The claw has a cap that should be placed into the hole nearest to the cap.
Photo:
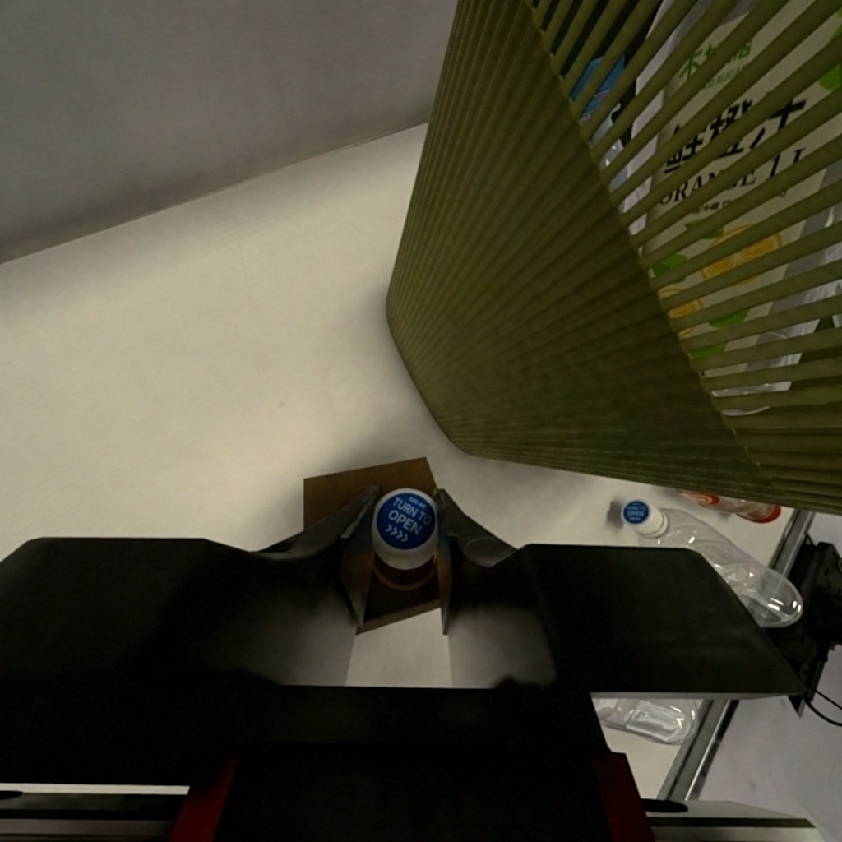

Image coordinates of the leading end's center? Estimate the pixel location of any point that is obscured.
[406, 533]
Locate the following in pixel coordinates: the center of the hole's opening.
[405, 549]
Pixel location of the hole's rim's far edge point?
[409, 519]
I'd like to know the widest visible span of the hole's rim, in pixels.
65
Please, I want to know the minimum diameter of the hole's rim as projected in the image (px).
62
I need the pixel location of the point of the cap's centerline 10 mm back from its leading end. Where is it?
[406, 524]
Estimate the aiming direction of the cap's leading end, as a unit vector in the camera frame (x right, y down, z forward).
[-0.03, 0.69, 0.72]
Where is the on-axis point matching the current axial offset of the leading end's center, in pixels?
[407, 532]
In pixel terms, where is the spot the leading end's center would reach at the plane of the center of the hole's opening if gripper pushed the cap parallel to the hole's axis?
[404, 550]
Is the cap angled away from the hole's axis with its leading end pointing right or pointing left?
right
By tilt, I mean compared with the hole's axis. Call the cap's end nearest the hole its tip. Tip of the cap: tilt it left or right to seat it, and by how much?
Left by 3°
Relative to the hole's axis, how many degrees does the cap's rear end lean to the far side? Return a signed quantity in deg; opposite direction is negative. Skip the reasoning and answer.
-1
